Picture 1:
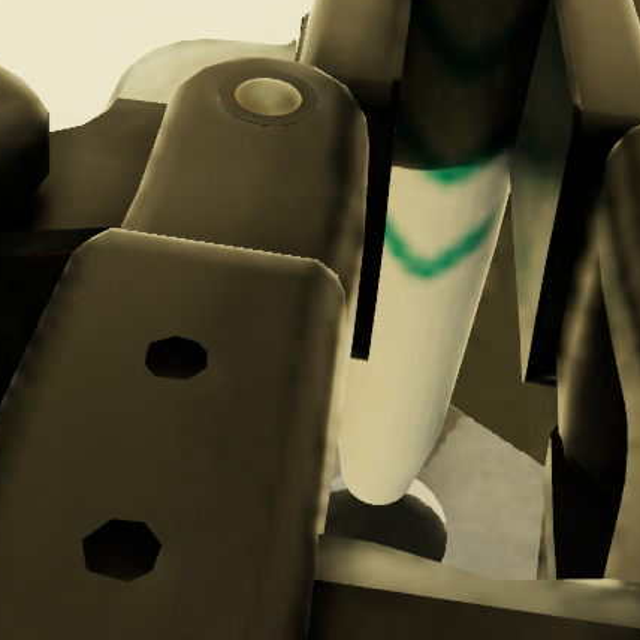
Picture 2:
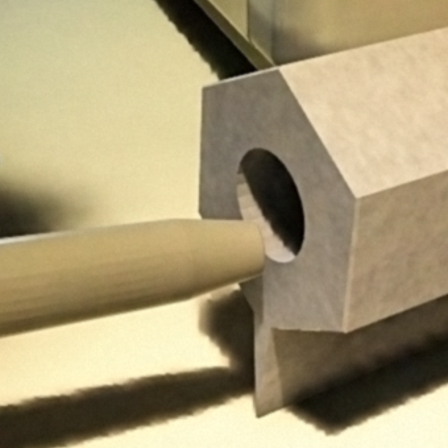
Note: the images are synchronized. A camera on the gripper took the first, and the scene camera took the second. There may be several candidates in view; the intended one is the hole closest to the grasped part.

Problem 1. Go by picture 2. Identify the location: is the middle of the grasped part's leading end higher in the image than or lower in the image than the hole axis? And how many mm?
Lower, 5 mm
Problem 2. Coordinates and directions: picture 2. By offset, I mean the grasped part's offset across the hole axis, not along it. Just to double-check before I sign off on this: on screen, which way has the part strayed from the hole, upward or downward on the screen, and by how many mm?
Downward, 5 mm
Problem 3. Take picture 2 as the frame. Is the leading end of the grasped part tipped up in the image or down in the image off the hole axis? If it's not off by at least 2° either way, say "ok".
Down
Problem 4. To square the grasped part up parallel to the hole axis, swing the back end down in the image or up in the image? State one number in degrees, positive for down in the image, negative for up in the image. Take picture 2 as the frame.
+8.3
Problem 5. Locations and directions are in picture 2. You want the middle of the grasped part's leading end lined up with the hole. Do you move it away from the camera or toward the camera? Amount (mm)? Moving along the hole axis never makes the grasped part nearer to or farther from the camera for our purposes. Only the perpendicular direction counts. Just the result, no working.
Toward, 4 mm
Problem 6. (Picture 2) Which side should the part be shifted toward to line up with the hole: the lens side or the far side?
the lens side
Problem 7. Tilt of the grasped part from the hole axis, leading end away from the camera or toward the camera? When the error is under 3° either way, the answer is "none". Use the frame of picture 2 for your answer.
Toward
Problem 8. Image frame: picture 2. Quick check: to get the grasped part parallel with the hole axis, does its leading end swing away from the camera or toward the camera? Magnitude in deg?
Away, 10.1°
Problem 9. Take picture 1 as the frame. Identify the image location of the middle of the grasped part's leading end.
[376, 472]
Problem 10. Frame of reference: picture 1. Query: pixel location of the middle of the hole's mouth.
[370, 535]
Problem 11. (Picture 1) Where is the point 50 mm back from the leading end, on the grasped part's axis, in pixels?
[434, 185]
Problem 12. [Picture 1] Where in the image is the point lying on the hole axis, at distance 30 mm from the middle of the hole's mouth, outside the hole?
[338, 368]
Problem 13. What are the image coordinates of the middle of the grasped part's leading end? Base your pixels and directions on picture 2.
[255, 248]
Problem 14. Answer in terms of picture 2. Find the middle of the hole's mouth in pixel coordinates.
[269, 205]
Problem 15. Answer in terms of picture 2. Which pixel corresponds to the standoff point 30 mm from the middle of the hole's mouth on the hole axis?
[89, 260]
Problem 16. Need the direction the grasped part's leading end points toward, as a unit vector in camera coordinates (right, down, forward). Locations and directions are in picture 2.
[0.90, -0.15, 0.41]
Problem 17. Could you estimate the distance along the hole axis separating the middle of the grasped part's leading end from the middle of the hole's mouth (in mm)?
2 mm
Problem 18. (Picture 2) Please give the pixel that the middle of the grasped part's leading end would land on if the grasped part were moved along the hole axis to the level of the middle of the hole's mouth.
[268, 244]
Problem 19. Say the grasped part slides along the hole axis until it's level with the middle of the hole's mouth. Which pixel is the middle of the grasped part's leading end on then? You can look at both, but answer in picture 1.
[378, 484]
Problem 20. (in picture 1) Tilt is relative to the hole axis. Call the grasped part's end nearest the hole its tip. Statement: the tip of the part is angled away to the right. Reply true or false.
false
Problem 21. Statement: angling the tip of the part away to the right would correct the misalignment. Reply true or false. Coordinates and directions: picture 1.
true
